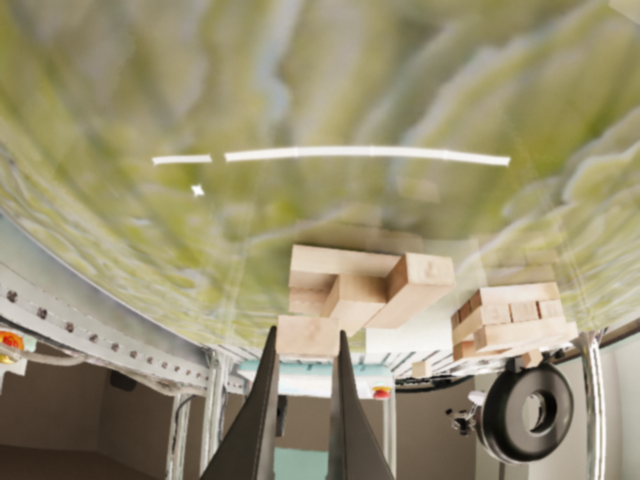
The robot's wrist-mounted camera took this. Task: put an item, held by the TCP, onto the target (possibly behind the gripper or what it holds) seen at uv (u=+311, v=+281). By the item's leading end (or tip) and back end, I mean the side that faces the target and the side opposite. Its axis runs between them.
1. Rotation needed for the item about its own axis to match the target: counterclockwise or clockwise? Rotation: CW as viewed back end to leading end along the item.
Clockwise
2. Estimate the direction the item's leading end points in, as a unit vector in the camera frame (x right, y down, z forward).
[0.05, -0.90, 0.42]
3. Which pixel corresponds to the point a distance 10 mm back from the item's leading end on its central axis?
(307, 348)
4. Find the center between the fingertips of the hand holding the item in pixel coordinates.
(309, 333)
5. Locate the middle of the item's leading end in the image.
(308, 329)
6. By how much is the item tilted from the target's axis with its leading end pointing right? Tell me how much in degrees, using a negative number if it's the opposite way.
-1
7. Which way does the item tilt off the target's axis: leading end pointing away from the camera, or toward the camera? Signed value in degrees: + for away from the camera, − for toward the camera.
-6
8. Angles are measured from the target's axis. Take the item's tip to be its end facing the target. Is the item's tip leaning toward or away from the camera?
It's leaning toward the camera.
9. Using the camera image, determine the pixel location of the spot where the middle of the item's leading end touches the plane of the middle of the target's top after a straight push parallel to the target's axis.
(311, 280)
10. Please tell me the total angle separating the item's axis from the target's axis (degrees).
6°
